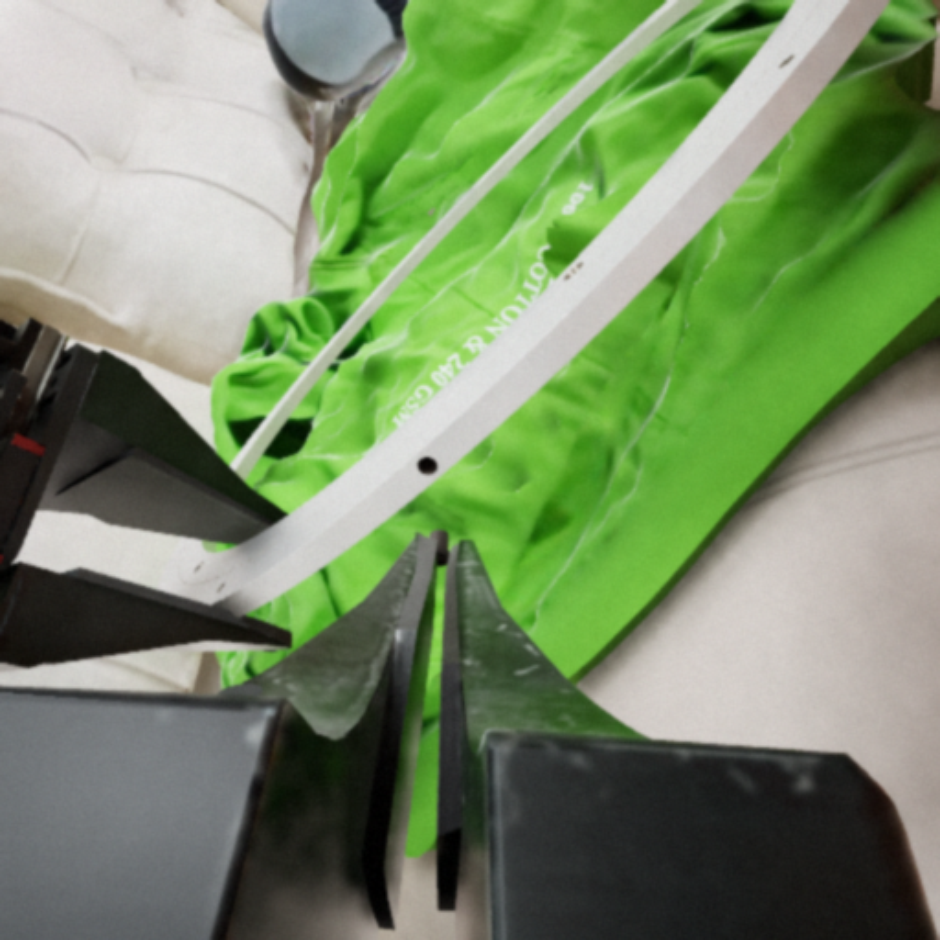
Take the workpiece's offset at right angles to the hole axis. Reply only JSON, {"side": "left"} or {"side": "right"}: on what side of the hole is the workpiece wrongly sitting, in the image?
{"side": "right"}

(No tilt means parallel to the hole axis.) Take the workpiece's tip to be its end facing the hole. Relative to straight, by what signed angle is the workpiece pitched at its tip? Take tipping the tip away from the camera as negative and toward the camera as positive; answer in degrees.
+9°

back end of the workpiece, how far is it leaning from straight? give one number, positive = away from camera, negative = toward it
+9°

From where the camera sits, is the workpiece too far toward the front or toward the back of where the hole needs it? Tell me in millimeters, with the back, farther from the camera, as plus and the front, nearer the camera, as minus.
+12 mm

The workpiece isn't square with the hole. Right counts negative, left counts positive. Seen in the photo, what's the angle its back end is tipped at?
-5°
